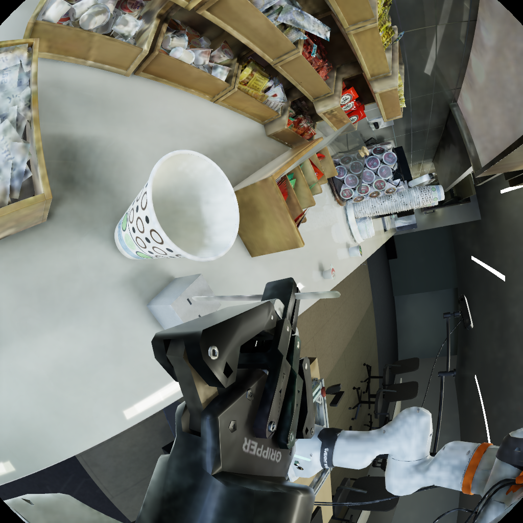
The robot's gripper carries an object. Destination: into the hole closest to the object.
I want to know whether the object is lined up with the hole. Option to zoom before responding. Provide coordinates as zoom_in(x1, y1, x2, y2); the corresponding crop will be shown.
zoom_in(140, 270, 240, 370)
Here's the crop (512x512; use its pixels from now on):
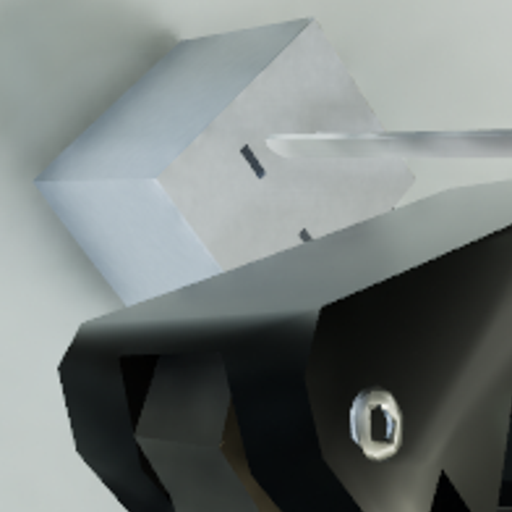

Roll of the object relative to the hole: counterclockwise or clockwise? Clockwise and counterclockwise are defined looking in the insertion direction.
counterclockwise

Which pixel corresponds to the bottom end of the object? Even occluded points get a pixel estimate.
[271, 146]

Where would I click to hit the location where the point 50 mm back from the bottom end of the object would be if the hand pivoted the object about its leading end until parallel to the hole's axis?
[462, 132]

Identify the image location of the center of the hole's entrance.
[253, 161]

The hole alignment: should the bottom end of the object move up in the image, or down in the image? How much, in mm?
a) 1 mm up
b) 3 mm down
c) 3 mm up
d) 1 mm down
b

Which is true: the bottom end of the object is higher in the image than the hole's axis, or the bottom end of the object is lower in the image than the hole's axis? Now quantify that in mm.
higher, 3 mm

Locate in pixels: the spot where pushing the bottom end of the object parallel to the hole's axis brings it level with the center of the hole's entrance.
[253, 147]

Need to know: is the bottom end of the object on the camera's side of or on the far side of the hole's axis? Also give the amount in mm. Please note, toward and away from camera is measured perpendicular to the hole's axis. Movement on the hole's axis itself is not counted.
0 mm

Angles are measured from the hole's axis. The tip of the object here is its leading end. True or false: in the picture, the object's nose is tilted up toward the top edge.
True

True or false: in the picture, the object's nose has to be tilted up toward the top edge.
False

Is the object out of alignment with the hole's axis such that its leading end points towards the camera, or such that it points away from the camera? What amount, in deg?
towards, 1°

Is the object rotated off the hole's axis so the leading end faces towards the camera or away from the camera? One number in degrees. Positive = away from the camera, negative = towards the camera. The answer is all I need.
-1

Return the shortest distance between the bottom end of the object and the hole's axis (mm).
3 mm
